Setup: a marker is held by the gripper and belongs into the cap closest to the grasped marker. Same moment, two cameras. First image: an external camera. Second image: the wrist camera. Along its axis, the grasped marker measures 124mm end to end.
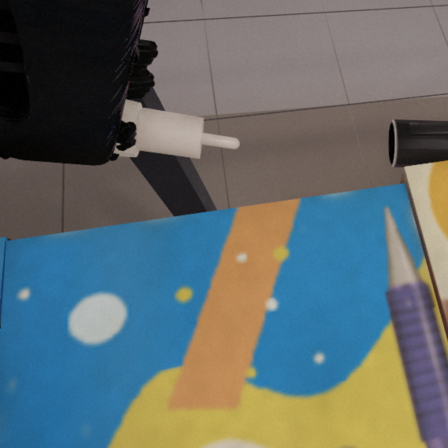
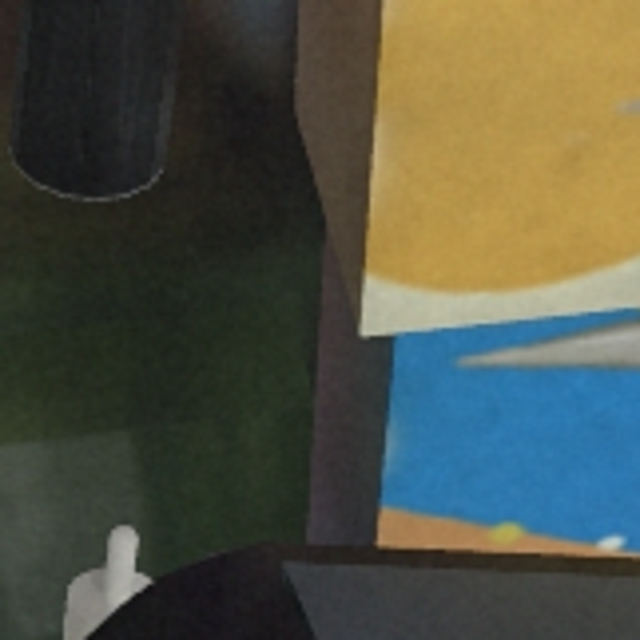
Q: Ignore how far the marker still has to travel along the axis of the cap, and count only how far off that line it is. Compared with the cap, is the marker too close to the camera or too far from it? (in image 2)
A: Too close
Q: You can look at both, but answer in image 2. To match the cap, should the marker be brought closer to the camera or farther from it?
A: Farther
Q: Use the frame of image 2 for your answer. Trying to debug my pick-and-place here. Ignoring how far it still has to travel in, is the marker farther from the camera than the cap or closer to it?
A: Closer
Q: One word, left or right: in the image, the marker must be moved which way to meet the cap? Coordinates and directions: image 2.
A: left
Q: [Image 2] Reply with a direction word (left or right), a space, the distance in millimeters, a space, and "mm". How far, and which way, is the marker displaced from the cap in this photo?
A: right 6.2 mm
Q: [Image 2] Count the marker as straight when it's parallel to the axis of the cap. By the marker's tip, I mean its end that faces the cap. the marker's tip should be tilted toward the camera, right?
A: yes
